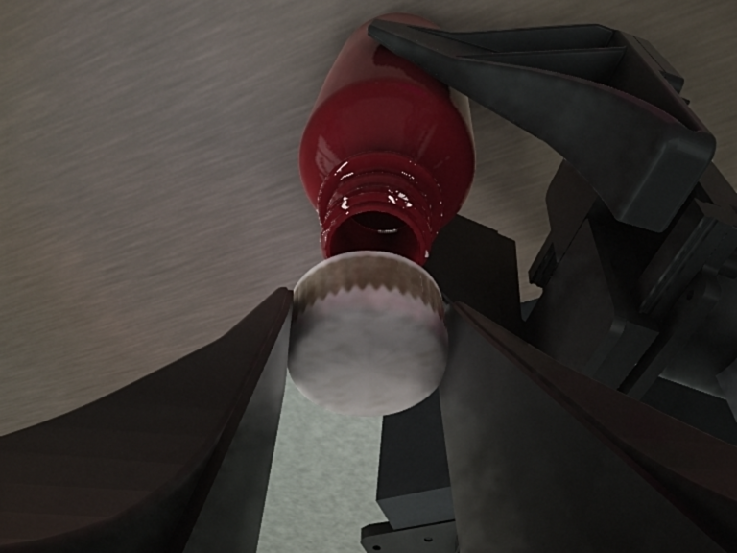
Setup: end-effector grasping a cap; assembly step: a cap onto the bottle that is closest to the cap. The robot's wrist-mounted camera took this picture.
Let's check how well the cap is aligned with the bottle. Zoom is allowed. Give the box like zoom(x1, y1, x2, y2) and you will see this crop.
zoom(240, 120, 540, 420)
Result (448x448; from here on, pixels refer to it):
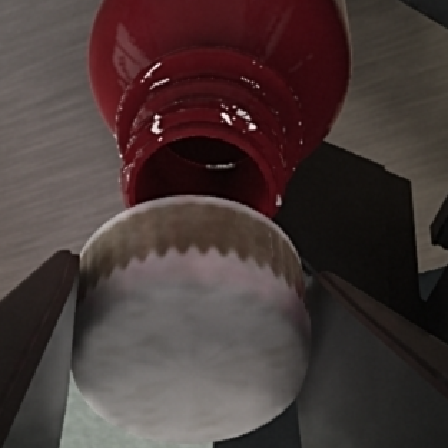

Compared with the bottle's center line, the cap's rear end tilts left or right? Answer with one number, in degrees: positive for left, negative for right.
-7.1

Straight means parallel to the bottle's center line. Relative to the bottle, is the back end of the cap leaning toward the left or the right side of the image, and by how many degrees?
Toward the right side, 7.1 degrees

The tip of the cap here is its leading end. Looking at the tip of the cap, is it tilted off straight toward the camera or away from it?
Toward

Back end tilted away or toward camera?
away

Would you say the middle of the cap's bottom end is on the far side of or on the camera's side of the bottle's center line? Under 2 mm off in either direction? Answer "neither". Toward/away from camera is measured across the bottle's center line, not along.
Camera's side

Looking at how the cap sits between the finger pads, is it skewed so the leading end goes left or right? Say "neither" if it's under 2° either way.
neither

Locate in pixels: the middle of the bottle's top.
(201, 195)

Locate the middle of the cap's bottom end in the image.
(188, 285)

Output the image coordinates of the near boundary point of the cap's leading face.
(201, 194)

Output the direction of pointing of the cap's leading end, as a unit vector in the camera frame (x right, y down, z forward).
[-0.03, -0.63, 0.78]

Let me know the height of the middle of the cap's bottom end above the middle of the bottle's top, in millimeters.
29.0

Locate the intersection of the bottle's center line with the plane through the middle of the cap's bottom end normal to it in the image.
(185, 310)

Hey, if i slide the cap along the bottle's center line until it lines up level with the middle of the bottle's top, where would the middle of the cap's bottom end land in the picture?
(203, 173)
